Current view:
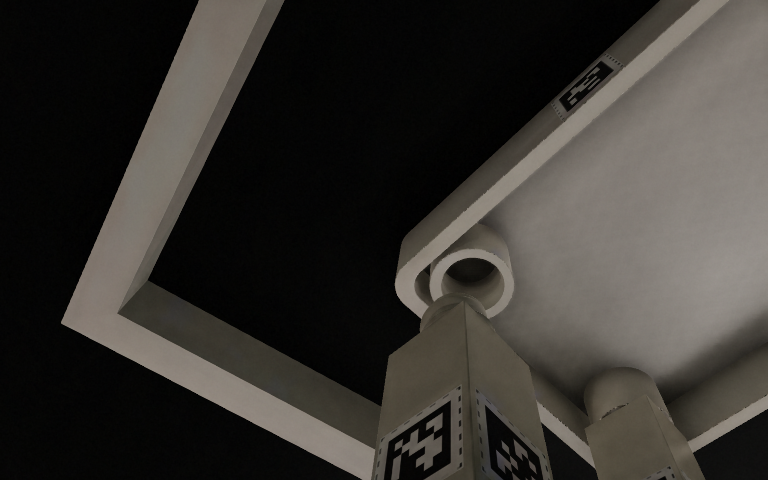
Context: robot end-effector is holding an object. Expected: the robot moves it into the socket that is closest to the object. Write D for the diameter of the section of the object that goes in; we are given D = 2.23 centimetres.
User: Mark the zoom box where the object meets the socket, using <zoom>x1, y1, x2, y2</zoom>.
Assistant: <zoom>250, 60, 640, 450</zoom>
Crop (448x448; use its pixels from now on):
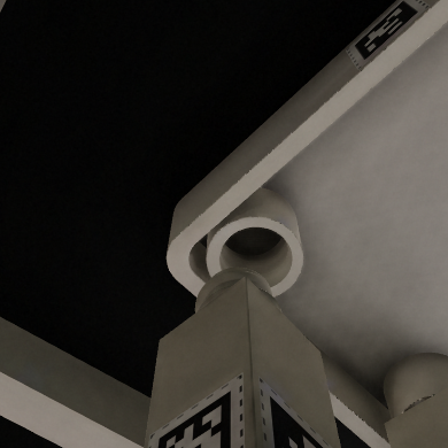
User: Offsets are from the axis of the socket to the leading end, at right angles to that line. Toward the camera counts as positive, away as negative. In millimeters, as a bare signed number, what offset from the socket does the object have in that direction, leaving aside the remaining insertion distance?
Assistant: 6.4
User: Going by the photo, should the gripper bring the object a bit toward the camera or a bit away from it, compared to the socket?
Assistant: A bit away from the camera, 6.4 mm.
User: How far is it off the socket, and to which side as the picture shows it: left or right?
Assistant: 6.1 mm to the left
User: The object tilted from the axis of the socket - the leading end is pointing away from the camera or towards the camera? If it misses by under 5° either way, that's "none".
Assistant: none
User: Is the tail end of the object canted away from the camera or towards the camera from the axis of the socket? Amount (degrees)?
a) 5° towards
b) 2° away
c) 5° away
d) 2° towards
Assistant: d
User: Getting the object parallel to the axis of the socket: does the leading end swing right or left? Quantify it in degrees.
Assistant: 1° right
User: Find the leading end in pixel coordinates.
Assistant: (237, 295)
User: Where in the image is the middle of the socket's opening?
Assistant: (255, 259)
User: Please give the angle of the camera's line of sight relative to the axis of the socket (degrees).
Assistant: 29
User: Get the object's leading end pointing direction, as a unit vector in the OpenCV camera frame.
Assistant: [0.09, -0.40, 0.91]
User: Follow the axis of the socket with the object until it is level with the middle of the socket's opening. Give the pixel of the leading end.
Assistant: (236, 243)
